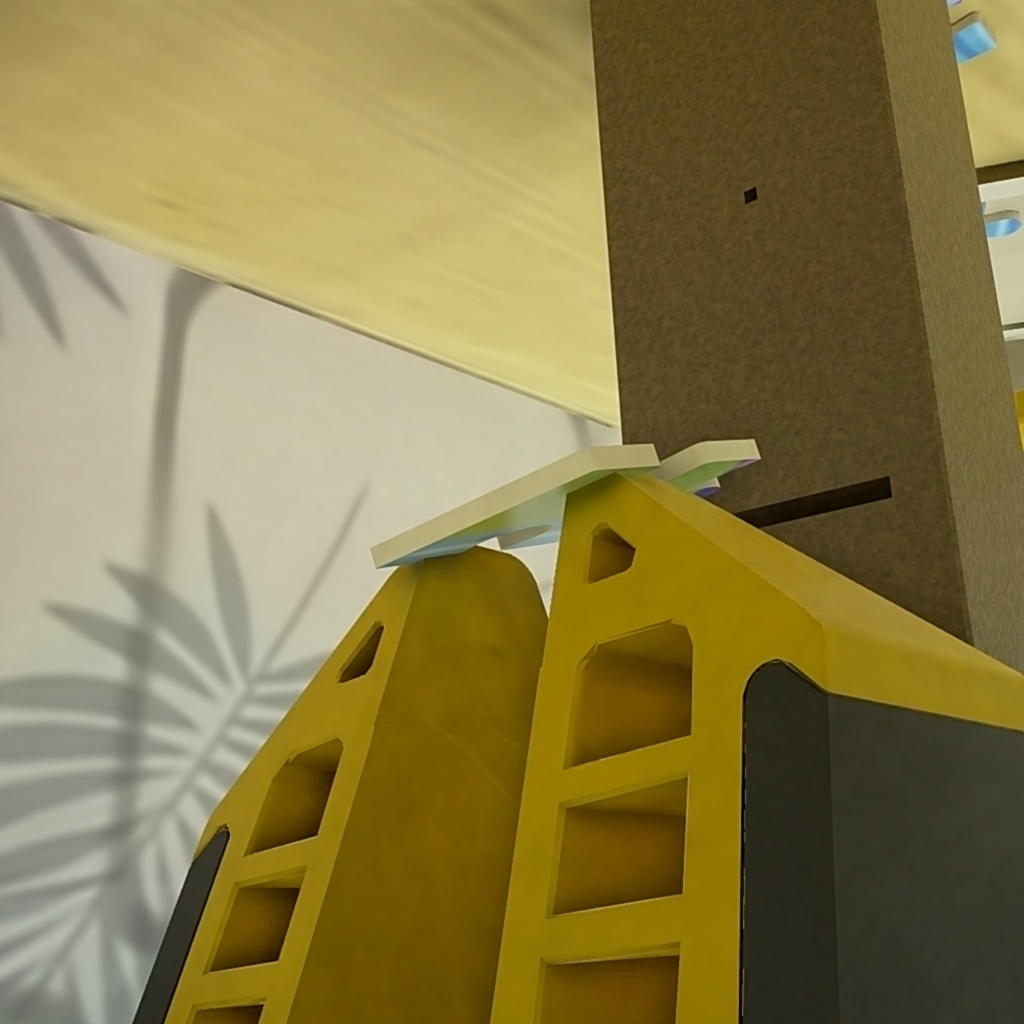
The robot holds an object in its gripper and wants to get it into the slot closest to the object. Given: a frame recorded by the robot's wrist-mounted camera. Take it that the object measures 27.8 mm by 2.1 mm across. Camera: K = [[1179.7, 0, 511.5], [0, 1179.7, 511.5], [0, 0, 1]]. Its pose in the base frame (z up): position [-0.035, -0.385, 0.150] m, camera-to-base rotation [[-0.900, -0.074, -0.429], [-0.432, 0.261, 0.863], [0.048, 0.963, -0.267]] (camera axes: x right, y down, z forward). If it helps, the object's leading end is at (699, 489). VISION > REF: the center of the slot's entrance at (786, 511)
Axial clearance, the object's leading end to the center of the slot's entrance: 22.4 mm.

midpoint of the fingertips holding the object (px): (547, 516)
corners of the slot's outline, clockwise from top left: (692, 523), (889, 475), (892, 497), (694, 543)
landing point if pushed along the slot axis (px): (794, 521)
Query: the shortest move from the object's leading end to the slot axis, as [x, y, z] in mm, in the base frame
[0.4, 0.9, -1.5]
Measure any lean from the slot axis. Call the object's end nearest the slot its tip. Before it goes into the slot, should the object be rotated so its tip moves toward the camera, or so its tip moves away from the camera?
It should be rotated so its tip moves toward the camera.
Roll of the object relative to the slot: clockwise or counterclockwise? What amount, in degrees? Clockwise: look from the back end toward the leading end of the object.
7 degrees counterclockwise
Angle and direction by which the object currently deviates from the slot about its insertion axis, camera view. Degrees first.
7° counterclockwise
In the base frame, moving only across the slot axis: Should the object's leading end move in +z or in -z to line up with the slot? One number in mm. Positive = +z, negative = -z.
-1.5
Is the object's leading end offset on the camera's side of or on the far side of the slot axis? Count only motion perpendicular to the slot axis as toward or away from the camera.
camera's side
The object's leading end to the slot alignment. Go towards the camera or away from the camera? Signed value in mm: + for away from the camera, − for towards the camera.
1.6
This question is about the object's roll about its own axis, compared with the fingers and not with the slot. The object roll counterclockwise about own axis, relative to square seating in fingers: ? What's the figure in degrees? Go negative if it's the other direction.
-1
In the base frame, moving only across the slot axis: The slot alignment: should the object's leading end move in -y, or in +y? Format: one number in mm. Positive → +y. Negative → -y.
0.9
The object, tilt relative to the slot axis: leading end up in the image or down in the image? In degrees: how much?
12 degrees up
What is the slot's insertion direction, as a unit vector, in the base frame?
[-0.92, 0.39, 0.00]
